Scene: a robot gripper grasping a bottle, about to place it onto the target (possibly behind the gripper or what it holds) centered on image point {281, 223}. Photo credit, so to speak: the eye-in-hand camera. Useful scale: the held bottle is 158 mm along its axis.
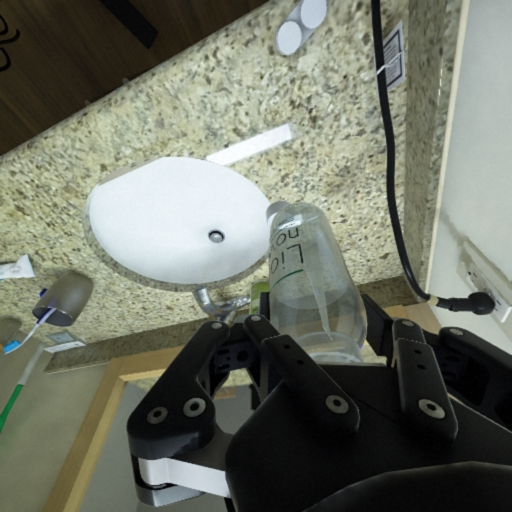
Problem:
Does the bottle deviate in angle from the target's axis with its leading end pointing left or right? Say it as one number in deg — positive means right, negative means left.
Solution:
0
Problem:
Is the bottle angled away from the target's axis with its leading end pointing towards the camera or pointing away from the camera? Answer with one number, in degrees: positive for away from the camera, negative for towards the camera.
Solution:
6
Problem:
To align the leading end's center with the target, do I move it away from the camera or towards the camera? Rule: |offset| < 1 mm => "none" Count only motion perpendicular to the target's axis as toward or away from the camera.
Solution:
away
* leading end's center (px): (298, 226)
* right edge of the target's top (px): (295, 221)
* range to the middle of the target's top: 28.3 cm
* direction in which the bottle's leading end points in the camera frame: [0.04, -0.62, 0.78]
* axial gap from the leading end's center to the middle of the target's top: 36.7 mm
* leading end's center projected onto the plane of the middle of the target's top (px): (294, 206)
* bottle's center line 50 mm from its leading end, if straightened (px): (305, 263)
